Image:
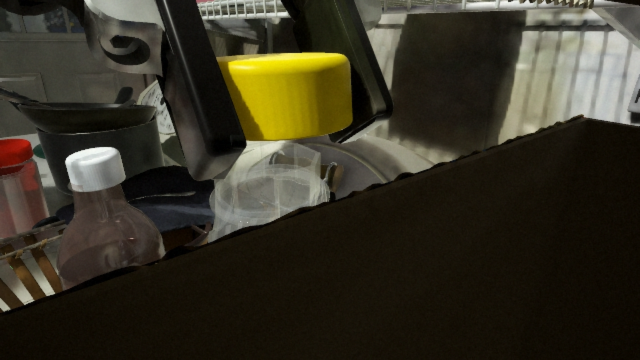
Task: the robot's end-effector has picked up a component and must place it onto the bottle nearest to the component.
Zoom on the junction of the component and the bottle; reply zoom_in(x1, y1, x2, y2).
zoom_in(180, 10, 420, 250)
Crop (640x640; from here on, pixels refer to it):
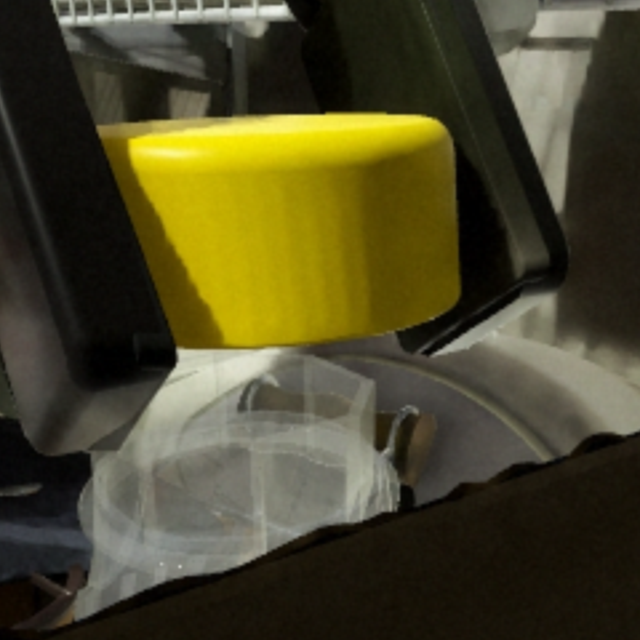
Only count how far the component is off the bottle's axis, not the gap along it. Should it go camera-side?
No.
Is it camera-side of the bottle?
Yes.
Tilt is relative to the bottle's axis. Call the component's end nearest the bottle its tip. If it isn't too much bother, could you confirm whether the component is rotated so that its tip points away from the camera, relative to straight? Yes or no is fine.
No
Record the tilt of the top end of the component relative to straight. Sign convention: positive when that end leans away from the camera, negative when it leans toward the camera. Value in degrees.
2.5°
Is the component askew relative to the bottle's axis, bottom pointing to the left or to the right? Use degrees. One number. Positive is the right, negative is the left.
2.2
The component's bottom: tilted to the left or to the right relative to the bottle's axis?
Right
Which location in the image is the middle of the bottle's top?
(235, 391)
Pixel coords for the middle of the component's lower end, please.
(265, 303)
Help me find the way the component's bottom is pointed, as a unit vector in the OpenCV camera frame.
[0.04, 0.93, 0.35]
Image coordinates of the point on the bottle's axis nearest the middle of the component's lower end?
(229, 281)
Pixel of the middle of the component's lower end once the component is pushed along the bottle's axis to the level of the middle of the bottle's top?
(270, 421)
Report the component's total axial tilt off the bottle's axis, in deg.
3.3 degrees
